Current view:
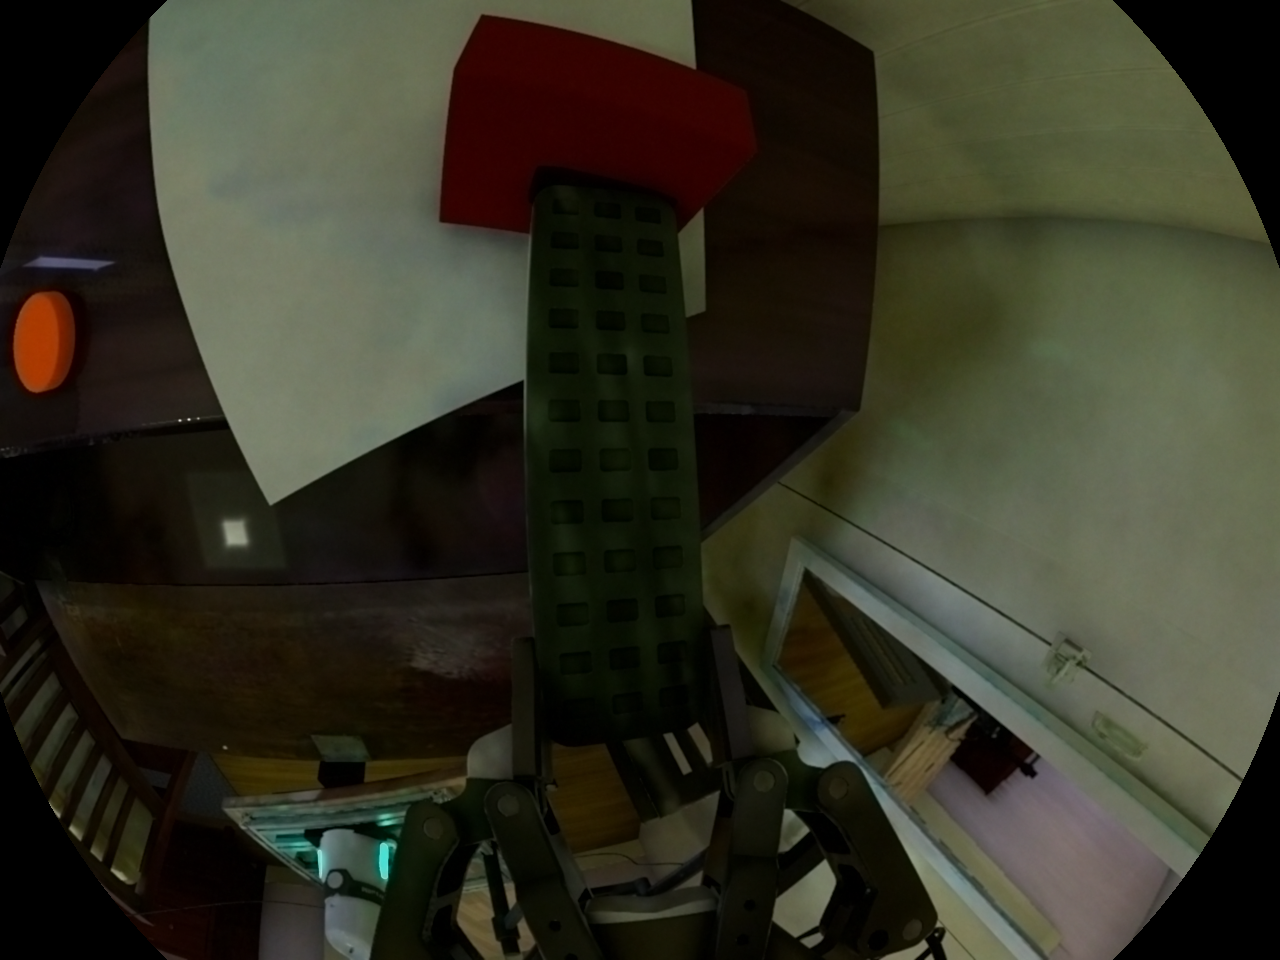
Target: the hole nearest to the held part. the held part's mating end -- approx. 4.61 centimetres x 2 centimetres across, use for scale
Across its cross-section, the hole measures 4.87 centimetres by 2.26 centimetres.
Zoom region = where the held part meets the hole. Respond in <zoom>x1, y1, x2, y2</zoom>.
<zoom>220, 20, 1000, 800</zoom>
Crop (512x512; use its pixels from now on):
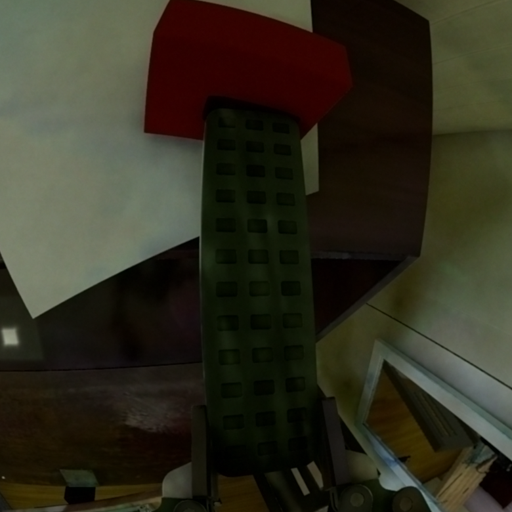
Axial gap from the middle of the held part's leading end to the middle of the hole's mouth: 2.4 mm
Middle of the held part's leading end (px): [250, 120]
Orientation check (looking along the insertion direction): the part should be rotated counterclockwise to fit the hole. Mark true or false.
False
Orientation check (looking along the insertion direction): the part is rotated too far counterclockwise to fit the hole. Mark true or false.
True
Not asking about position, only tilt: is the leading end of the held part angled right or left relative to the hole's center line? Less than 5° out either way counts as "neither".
neither
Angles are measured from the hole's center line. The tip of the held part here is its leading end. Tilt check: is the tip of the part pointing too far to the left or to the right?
left
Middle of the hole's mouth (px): [250, 117]
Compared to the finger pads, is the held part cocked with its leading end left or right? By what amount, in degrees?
1° right
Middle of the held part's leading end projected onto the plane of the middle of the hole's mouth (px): [250, 116]
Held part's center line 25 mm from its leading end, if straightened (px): [248, 159]
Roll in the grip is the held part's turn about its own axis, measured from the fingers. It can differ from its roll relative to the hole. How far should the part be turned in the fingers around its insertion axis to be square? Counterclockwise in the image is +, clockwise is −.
11°
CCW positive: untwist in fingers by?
+11°
